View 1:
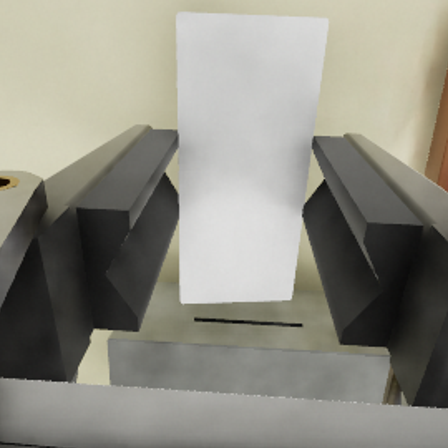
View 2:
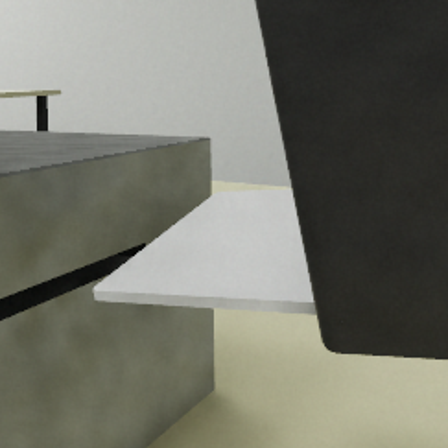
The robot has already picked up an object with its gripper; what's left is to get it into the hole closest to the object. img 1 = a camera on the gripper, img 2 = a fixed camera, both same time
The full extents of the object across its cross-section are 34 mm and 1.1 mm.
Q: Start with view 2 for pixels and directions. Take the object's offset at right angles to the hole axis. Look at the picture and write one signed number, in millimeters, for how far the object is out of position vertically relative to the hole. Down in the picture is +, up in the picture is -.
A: -6.5 mm
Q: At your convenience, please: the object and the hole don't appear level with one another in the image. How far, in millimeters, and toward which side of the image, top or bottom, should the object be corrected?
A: Toward the bottom, 6.5 mm
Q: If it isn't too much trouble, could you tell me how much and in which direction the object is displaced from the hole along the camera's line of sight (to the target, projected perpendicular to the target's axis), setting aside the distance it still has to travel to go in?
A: 2.5 mm away from the camera
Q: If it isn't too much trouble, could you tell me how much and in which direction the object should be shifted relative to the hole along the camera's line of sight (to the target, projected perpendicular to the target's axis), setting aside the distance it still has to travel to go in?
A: 2.5 mm toward the camera
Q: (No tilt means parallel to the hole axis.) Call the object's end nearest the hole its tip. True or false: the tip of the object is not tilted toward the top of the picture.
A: True
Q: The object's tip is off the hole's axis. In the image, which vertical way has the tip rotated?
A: Down
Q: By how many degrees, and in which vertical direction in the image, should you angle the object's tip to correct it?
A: 6° up
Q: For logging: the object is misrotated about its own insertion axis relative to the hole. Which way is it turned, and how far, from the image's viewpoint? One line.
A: counterclockwise 10 degrees
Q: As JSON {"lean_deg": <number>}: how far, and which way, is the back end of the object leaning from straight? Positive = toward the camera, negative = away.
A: {"lean_deg": 2}
